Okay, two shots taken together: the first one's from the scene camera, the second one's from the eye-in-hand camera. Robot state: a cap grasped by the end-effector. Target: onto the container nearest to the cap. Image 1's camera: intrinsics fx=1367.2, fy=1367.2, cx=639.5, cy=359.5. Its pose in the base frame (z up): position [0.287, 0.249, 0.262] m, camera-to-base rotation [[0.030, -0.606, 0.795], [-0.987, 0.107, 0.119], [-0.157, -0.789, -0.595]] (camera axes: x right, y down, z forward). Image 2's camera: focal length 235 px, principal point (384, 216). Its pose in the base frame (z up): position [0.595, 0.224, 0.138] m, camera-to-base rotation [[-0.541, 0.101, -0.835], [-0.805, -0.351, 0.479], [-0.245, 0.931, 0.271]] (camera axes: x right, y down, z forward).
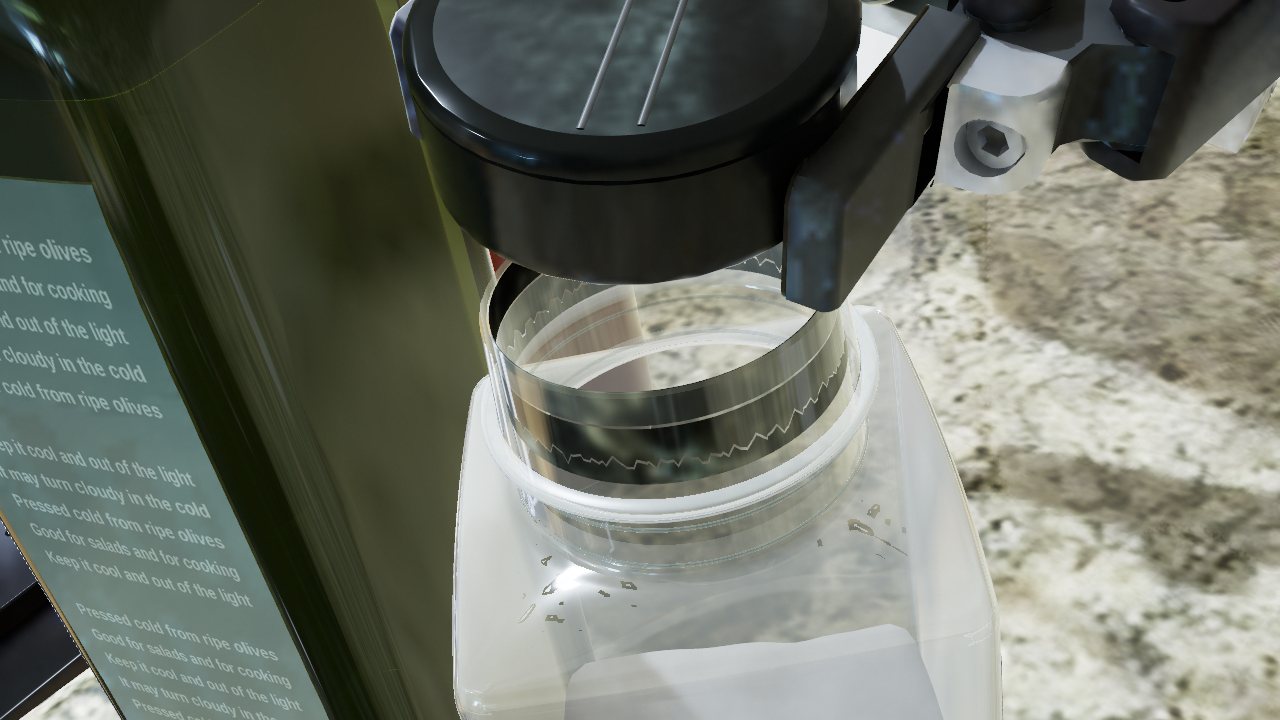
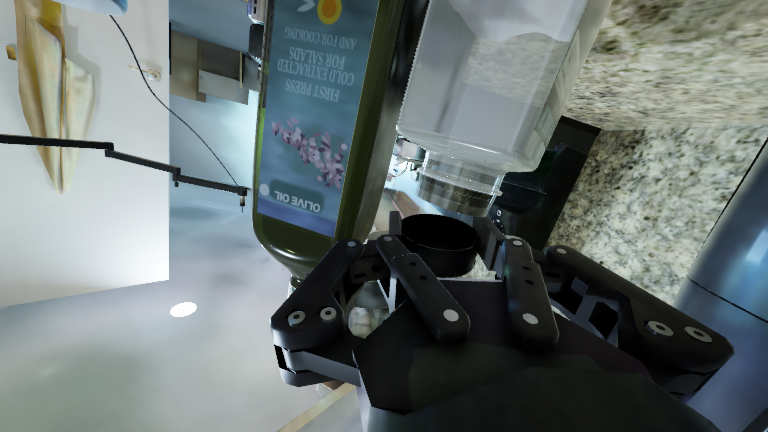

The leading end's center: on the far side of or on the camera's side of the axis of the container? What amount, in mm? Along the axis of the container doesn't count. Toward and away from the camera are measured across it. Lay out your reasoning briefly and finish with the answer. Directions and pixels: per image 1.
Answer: Image 1: leading end at (641, 135), container at (657, 279)
Image 2: leading end at (438, 229), container at (449, 204)
Let g be the gap along the axis, d the offset away from image 1's camera, and s the offset to the right in image 1
s ≈ 1.3 mm
In image 1 it looks 18.7 mm out along the axis: 0.84 g + 0.55 d = 18.7
In image 2 it looks 18.3 mm out along the axis: 0.99 g + 0.14 d + 0.06 s = 18.3
Solving: g = 17.3 mm, d = 7.5 mm
=> Far side, 7.5 mm
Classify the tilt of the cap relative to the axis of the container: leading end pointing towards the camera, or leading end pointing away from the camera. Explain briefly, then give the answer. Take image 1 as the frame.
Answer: If it were straight, the cap would be seen about 63° from end-on
It's seen about 50° from end-on
Its back end leans 63 - 50 = 13° towards the camera, so its leading end points away from the camera
=> Away
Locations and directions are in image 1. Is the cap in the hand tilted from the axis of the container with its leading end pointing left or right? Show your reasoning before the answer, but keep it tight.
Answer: Leading end at (641, 135)
10 mm back along its center line: (635, 72)
If it were straight, that would be at (629, 64)
The difference has a component of 4.6 px right
At about 8.06 px/mm, that's 4.6 / 8.06 = 0.6 mm
Its back end leans asin(0.6 / 10) = 3° that way, so its leading end points left
=> Left
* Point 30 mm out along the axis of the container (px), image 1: (619, 72)
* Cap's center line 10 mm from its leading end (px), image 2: (436, 242)
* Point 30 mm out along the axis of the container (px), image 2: (436, 243)
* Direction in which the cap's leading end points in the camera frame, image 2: [0.06, -0.92, -0.40]
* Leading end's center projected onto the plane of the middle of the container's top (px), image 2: (446, 205)
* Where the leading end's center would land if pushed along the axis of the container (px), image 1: (661, 247)
